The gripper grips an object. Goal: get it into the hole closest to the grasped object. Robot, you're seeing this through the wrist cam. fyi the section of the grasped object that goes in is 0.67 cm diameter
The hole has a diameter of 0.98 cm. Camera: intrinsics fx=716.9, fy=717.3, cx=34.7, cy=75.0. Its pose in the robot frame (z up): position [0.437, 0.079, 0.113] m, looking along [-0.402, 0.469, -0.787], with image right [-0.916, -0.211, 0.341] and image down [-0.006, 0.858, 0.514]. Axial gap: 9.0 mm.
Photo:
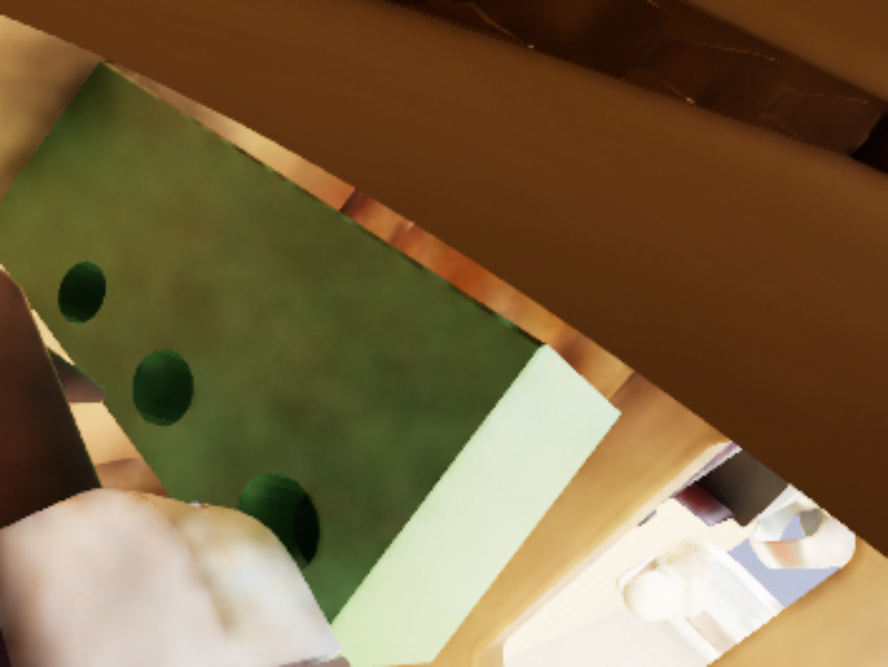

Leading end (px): x=99, y=394
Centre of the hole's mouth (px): x=161, y=386
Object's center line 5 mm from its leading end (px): x=79, y=387
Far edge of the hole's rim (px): x=133, y=377
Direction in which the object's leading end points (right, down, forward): [0.58, 0.46, 0.68]
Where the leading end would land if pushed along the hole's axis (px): x=140, y=406
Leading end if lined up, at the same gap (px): x=122, y=373

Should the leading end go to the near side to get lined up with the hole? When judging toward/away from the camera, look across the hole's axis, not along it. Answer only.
Yes

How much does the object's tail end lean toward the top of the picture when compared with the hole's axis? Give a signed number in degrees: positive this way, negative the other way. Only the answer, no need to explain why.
0

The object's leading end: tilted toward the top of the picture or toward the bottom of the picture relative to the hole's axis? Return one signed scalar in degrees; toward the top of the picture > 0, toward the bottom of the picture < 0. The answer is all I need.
0

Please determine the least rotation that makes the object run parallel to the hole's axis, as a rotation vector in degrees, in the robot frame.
[3, 5, 5]

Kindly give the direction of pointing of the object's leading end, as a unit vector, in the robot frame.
[-0.80, 0.59, -0.10]

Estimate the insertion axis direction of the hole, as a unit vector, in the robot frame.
[-0.85, 0.52, 0.00]

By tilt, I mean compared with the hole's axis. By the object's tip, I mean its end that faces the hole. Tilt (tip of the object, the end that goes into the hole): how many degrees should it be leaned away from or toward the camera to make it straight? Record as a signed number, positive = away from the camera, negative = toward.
-7°
